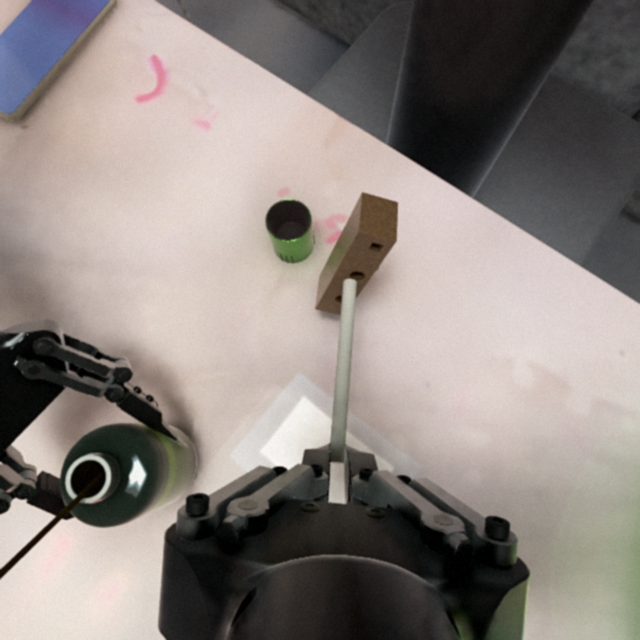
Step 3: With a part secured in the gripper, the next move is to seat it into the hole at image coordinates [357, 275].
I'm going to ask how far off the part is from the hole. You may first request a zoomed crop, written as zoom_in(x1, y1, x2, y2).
zoom_in(300, 220, 400, 320)
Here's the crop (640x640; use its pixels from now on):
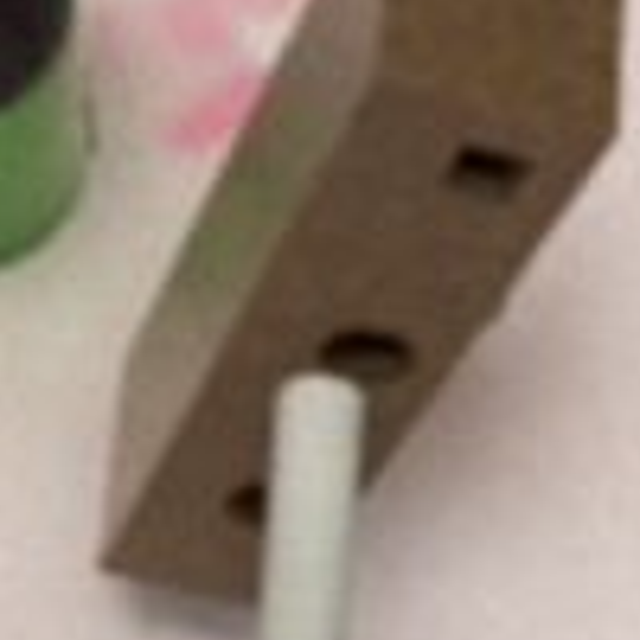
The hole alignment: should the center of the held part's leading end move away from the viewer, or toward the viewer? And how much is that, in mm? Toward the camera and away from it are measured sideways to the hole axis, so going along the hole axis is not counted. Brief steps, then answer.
Leading end at (321, 394), hole at (366, 357)
Gap along the axis ≈ 12.7 mm
Pushed straight in, it lands at (331, 282)
Its miss has a component of 71.8 px toward the viewer
Scale that way ≈ 5.87 px/mm
Offset = 71.8 / 5.87 = 12.2 mm
Final answer: 12.2 mm away
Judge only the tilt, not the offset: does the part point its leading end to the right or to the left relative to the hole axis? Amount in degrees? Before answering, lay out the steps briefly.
Leading end at (321, 394)
20 mm back along its center line: (306, 588)
If it were straight, that would be at (304, 580)
The difference has a component of 2.4 px to the right
At about 11.08 px/mm, that's 2.4 / 11.08 = 0.2 mm
Its back end leans asin(0.2 / 20) = 1° that way, so its leading end points to the left
Final answer: 1° left
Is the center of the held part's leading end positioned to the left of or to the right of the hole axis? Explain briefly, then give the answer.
Leading end at (321, 394), hole at (366, 357)
Gap along the axis ≈ 12.7 mm
Pushed straight in, it lands at (331, 282)
Its miss has a component of 41.4 px to the left
Scale that way ≈ 10.28 px/mm
Offset = 41.4 / 10.28 = 4.0 mm
Final answer: left
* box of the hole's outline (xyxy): [317, 329, 415, 384]
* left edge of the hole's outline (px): (316, 353)
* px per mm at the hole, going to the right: 10.1
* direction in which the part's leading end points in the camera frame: [0.09, -0.92, 0.39]
